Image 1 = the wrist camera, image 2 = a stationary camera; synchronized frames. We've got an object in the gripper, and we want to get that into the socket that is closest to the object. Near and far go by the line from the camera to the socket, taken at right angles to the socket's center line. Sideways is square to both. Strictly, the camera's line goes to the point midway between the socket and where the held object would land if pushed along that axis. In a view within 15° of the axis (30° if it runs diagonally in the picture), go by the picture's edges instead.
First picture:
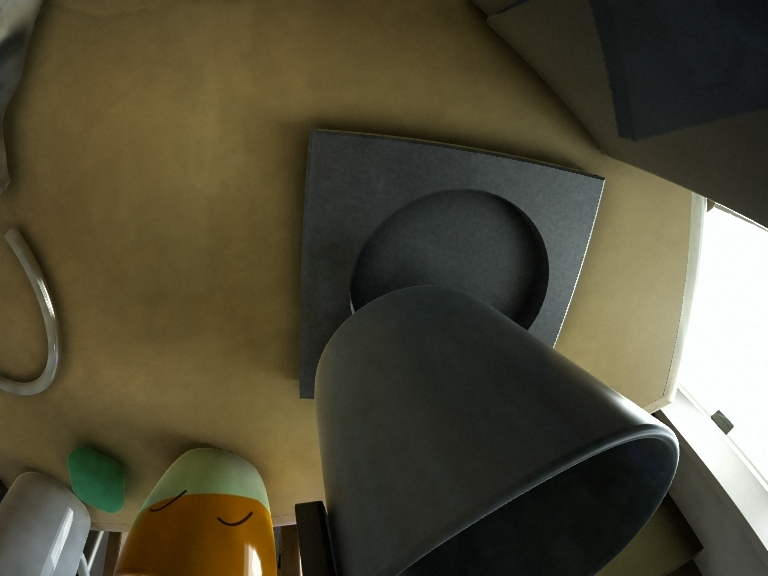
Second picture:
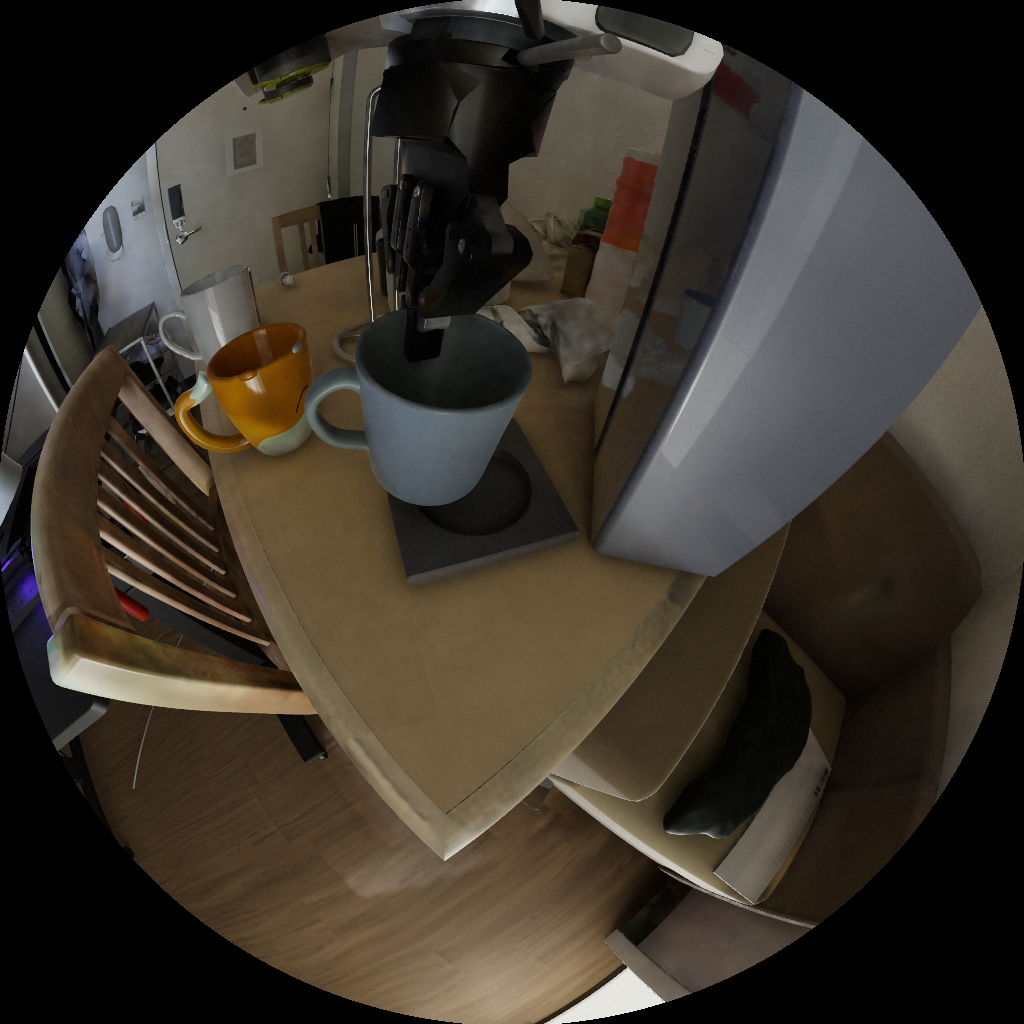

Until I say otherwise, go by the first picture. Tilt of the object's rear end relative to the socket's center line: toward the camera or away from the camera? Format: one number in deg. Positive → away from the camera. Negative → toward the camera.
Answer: -1
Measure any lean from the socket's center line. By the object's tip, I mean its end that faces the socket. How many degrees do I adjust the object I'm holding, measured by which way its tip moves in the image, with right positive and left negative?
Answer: 10°
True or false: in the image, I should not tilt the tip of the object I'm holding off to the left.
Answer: True
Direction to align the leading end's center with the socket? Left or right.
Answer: Right
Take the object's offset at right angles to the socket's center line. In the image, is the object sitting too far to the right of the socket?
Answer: No
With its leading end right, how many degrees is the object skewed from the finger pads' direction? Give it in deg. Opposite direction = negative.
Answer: -2
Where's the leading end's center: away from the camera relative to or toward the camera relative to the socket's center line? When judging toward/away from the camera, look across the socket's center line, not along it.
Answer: Away
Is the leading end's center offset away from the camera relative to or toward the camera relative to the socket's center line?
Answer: Away
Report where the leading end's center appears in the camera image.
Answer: [415, 378]
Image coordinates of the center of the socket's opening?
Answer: [455, 292]
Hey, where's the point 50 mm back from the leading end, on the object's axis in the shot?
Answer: [470, 468]
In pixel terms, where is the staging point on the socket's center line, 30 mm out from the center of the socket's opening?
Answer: [478, 331]
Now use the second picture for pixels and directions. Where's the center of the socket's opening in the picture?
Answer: [472, 483]
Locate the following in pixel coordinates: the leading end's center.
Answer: [427, 455]
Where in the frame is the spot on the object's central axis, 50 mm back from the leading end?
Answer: [436, 402]
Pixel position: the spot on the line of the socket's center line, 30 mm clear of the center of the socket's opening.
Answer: [475, 454]
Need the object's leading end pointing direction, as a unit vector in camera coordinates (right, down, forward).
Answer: [-0.28, 0.47, 0.84]
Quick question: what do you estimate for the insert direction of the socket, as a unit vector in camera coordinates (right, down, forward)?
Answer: [-0.14, 0.57, 0.81]
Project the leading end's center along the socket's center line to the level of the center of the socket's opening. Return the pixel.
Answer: [428, 475]
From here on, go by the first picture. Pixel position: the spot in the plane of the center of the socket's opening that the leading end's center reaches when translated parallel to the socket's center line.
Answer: [407, 348]
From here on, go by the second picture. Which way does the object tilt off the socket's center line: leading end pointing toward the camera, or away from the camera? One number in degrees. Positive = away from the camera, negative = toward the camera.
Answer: +7
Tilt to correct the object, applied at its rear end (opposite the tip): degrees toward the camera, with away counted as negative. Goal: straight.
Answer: -7°
